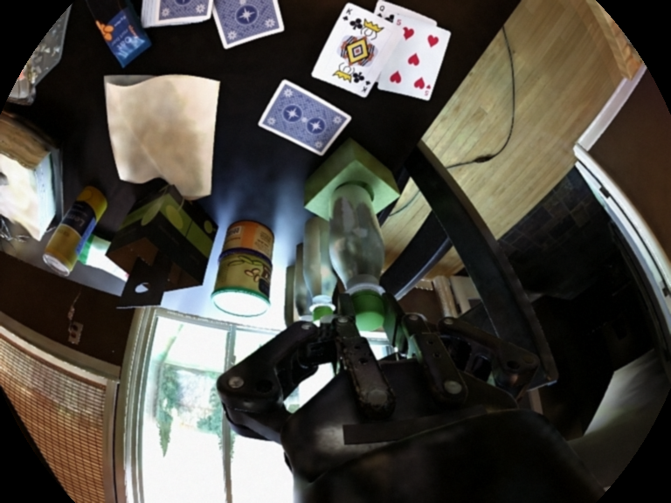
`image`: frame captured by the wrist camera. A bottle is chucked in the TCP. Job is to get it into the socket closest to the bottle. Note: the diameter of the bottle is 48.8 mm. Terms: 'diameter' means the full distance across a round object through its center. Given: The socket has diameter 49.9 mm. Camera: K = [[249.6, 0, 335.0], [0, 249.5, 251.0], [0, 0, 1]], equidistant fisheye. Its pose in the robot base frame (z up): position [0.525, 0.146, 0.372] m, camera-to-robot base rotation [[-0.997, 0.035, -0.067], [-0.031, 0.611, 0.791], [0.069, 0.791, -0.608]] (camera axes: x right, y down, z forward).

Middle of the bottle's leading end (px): (350, 203)
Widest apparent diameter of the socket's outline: 43 px
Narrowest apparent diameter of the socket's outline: 32 px
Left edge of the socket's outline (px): (332, 201)
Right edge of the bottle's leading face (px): (371, 200)
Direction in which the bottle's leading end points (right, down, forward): [-0.02, -0.62, 0.78]
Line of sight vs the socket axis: 41°
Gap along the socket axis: 7.5 mm
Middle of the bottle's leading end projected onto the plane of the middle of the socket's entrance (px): (349, 199)

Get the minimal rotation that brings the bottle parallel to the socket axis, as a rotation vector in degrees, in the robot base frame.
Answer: [-14, -3, 0]

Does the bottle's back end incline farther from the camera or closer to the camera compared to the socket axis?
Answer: Closer

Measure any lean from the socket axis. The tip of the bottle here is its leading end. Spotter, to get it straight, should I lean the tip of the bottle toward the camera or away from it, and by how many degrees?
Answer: Toward the camera, 14°

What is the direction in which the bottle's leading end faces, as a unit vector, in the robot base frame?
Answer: [-0.05, 0.24, -0.97]

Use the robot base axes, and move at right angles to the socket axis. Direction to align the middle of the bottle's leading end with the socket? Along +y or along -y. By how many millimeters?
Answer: -y, 3.4 mm
